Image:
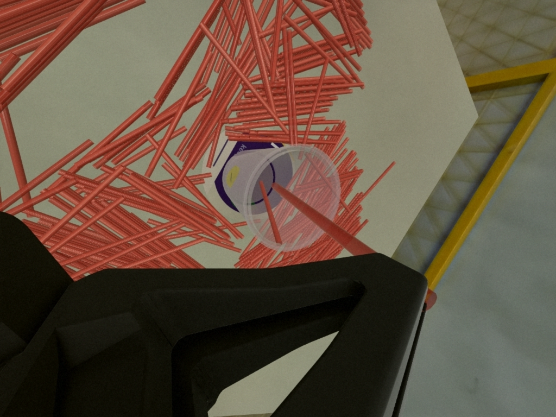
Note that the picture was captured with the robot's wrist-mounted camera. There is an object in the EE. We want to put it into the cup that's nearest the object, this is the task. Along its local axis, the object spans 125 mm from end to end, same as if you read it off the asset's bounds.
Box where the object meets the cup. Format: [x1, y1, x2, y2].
[120, 0, 380, 260]
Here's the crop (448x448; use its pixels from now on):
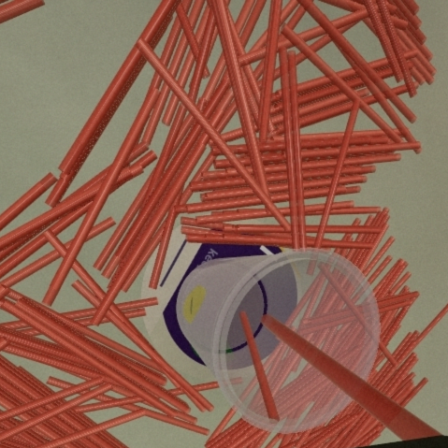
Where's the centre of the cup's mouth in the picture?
(307, 347)
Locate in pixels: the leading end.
(266, 320)
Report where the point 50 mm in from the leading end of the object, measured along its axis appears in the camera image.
(311, 354)
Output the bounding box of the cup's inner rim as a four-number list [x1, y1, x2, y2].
[226, 259, 374, 425]
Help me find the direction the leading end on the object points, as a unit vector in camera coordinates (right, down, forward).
[-0.30, -0.32, 0.90]
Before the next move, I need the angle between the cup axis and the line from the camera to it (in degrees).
35 degrees
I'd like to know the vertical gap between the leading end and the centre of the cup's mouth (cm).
0.26 cm
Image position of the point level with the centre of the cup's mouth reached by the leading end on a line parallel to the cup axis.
(264, 319)
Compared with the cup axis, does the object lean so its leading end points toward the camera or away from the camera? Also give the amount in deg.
Away, 6 degrees
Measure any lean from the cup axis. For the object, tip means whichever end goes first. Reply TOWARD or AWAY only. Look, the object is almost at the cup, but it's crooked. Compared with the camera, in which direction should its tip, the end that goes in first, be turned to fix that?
TOWARD
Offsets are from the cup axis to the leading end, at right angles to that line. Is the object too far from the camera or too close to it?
Too close to the camera, by 27.8 mm.
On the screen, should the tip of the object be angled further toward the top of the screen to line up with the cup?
No
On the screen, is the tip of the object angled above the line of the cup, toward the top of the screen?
Yes
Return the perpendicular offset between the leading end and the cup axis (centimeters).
2.80 cm
